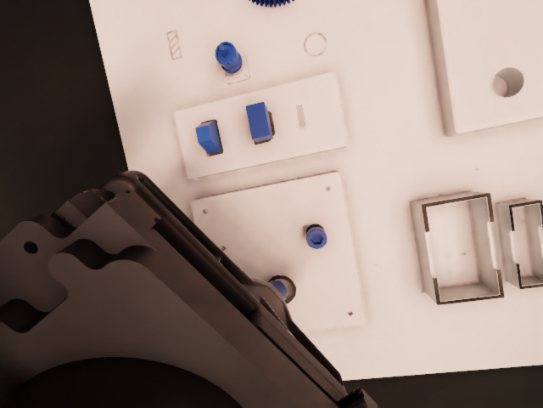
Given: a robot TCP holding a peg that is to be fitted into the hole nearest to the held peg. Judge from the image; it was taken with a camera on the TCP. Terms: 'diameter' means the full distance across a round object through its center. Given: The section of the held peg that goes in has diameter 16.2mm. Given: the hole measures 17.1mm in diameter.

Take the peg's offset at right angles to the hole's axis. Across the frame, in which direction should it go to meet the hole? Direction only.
right
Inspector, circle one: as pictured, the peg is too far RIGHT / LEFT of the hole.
Left
